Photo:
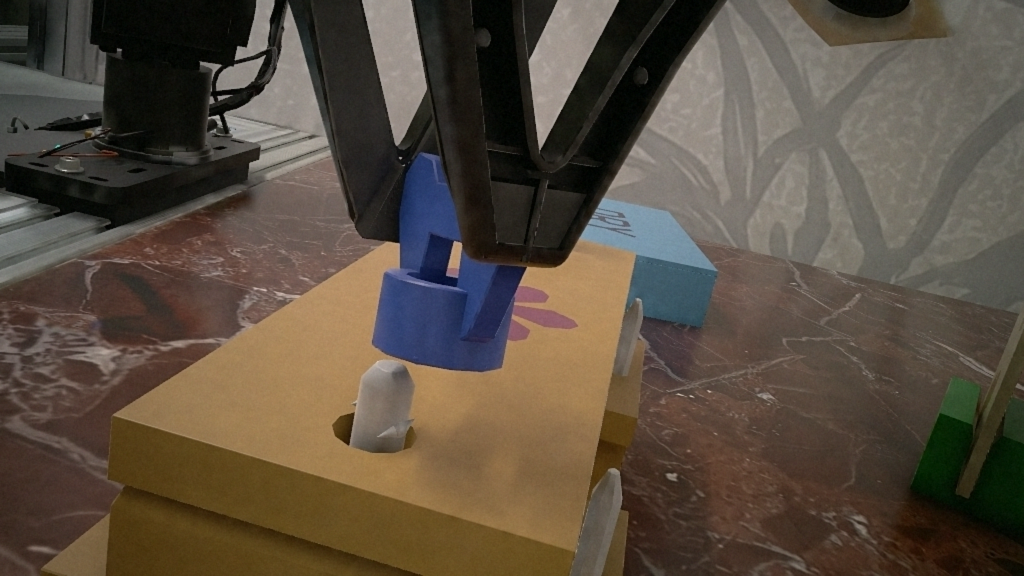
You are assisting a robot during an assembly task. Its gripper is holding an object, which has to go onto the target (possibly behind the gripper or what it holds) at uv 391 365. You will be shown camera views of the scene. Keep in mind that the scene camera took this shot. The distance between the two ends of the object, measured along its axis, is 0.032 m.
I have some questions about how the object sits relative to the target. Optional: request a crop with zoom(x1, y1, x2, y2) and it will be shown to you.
zoom(360, 200, 620, 460)
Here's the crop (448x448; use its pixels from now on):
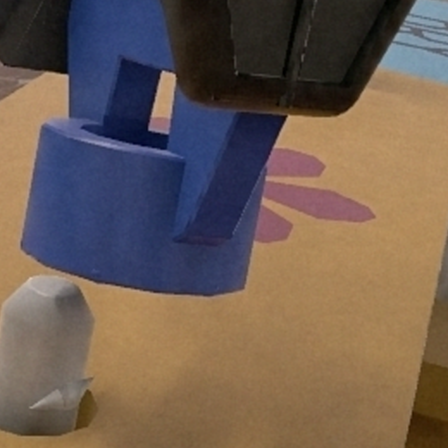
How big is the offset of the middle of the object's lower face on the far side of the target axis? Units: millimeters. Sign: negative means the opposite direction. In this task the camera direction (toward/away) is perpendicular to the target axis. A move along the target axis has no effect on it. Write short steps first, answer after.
Bottom at [133, 268], target at [54, 284]
Gap along the axis ≈ 5.6 mm
Pushed straight on, it lands at [122, 321]
Its miss has a component of 24.6 px to the near side
Scale that way ≈ 4.24 px/mm
Offset = 24.6 / 4.24 = 5.8 mm
Answer: -5.8
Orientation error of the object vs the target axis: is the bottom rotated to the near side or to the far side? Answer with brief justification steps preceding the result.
If it were straight, the object would be seen about 68° from end-on
It's seen about 79° from end-on
Its top leans 79 - 68 = 11° to the far side, so its bottom points to the near side
Answer: Near side
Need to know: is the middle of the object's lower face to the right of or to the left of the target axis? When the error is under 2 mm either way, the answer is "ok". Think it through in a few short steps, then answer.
Bottom at [133, 268], target at [54, 284]
Gap along the axis ≈ 5.6 mm
Pushed straight on, it lands at [122, 321]
Its miss has a component of 74.3 px right
Scale that way ≈ 10.38 px/mm
Offset = 74.3 / 10.38 = 7.2 mm
Answer: Right
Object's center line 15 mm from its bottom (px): [162, 111]
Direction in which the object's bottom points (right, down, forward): [-0.19, 0.98, 0.10]
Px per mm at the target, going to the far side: 4.1
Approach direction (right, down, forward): [-0.21, 0.93, 0.29]
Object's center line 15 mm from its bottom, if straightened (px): [163, 117]
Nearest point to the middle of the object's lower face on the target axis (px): [63, 232]
